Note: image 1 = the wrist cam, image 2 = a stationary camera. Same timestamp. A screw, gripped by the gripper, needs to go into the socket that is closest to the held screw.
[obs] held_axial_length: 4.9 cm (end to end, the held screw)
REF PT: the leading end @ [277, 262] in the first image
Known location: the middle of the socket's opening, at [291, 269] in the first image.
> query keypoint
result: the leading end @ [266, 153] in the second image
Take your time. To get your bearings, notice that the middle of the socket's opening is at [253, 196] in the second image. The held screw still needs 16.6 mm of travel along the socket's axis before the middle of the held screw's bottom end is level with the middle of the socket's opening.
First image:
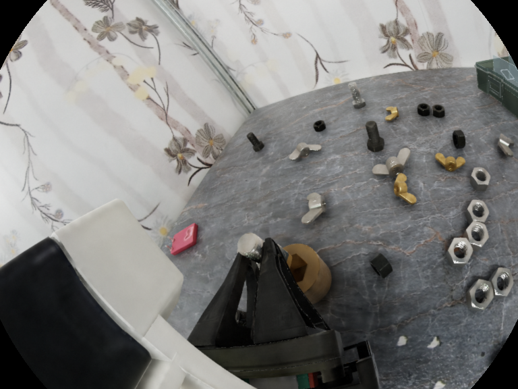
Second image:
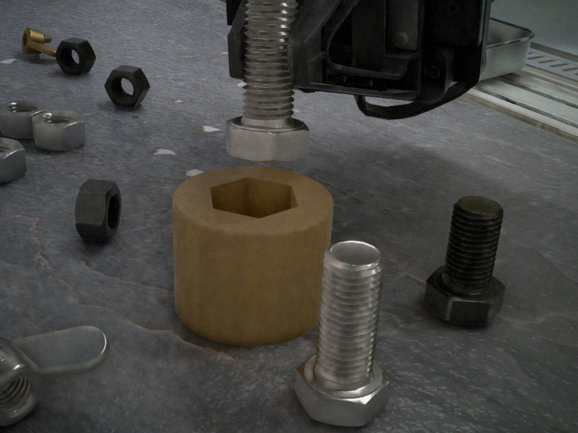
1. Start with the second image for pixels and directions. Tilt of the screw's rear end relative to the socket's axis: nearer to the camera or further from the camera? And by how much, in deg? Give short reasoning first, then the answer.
If it were straight, the screw would be seen about 68° from end-on
It's seen about 76° from end-on
Its rear end leans 76 - 68 = 8° further from the camera, so its leading end points nearer to the camera
=> 8° further
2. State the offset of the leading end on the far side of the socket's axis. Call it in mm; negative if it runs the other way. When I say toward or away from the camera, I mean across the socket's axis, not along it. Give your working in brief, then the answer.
The second image: leading end at [266, 153], socket at [253, 196]
The first image: leading end at [277, 262], socket at [291, 269]
Let g be the gap along the axis, d the offset away from the second image's camera, and s the offset to the right in the second image
s ≈ 3.4 mm
In the second image it looks 13.5 mm out along the axis: 0.91 g + 0.42 d = 13.5
In the first image it looks 12.5 mm out along the axis: 0.53 g - 0.83 d + 0.2 s = 12.5
Solving: g = 16.5 mm, d = -3.7 mm
=> -3.7
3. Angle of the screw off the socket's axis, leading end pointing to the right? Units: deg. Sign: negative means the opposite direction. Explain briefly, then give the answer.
Leading end at [266, 153]
30 mm back along its center line: [269, 55]
If it were straight, that would be at [269, 58]
The difference has a component of 0.2 px to the right
At about 3.38 px/mm, that's 0.2 / 3.38 = 0.1 mm
Its rear end leans asin(0.1 / 30) = 0° that way
=> 0
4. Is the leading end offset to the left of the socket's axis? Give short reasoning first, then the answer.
Leading end at [266, 153], socket at [253, 196]
Gap along the axis ≈ 16.6 mm
Pushed straight in, it lands at [264, 201]
Its miss has a component of 10.7 px to the right
Scale that way ≈ 3.11 px/mm
Offset = 10.7 / 3.11 = 3.4 mm
=> no
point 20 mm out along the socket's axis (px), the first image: [281, 261]
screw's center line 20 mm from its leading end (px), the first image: [267, 256]
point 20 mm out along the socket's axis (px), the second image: [255, 138]
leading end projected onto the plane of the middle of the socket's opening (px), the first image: [286, 269]
